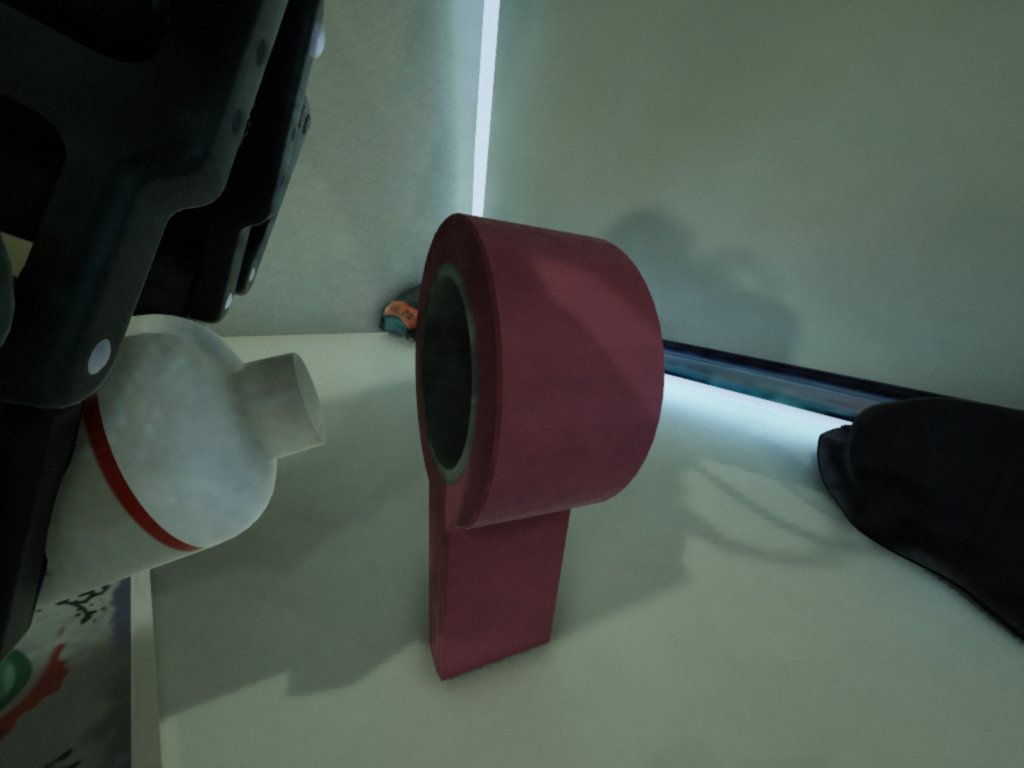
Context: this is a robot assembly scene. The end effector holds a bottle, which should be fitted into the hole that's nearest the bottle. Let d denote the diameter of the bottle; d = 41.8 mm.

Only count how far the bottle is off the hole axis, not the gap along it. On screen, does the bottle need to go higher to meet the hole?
Yes

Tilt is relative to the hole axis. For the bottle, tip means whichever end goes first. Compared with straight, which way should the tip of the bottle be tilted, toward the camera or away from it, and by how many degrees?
Away from the camera, 4.5°

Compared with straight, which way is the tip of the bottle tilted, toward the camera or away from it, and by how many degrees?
Toward the camera, 4.5°

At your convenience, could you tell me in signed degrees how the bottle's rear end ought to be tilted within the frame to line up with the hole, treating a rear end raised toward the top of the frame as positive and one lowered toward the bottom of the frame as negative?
+14.7°

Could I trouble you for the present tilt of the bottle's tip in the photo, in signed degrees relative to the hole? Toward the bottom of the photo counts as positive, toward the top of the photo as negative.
-14.7°

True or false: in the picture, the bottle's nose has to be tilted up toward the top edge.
False
